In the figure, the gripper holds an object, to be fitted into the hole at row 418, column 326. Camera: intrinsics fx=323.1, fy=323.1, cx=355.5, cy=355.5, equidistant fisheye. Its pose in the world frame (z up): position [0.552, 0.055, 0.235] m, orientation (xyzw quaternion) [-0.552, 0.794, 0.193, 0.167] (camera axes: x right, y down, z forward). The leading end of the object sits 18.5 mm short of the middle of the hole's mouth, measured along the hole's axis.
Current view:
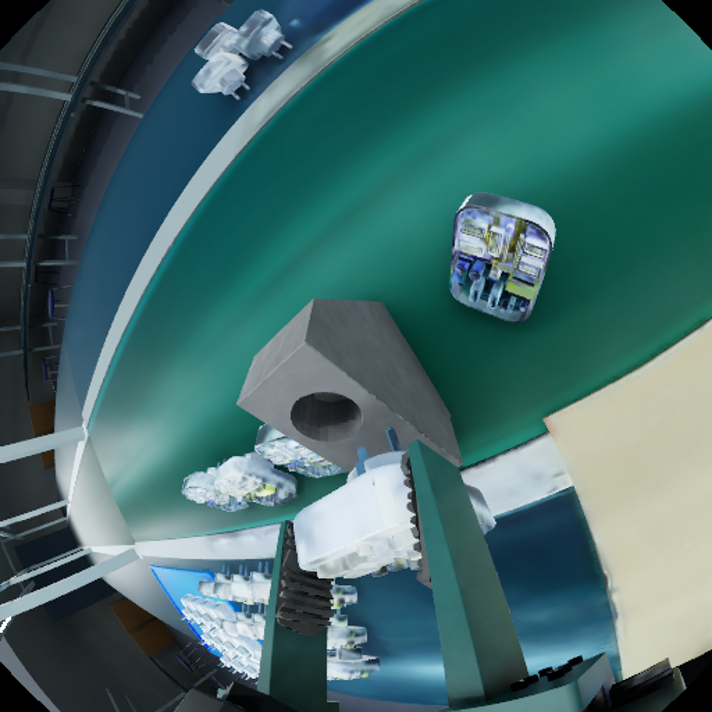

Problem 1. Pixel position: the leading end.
[374, 438]
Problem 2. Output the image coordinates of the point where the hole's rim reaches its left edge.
[290, 418]
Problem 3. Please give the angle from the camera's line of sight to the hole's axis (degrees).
47 deg
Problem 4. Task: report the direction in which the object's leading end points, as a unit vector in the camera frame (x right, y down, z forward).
[-0.21, -0.65, 0.73]
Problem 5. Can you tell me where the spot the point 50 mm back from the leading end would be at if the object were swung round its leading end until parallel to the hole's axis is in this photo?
[381, 531]
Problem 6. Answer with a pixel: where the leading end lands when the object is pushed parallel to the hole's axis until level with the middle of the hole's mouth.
[372, 411]
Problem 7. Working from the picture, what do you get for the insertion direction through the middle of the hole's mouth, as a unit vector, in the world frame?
[0.60, 0.22, -0.77]
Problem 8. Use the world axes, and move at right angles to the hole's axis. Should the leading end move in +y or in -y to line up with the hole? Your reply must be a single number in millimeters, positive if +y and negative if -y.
23.2
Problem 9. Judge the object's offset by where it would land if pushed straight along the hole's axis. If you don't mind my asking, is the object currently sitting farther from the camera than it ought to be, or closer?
closer
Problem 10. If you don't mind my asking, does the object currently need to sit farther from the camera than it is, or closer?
farther
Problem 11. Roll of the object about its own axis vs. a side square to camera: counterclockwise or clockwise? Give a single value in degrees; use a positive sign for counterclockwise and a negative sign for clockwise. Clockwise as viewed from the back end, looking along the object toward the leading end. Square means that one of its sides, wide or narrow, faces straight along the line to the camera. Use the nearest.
31
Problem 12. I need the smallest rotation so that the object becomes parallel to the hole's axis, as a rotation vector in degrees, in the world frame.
[-6, 11, -2]
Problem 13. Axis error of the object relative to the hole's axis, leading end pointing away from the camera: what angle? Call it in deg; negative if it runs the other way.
-6
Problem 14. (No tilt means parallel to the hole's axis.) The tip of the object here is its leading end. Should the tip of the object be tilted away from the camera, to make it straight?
Yes
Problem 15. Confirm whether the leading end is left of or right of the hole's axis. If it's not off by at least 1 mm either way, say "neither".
Right
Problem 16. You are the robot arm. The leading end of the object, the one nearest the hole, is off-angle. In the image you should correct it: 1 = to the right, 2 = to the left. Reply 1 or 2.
1
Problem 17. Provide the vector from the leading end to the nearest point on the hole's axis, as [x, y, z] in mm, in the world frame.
[4.3, 23.2, 10.1]
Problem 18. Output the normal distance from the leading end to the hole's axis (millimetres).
25.6 mm
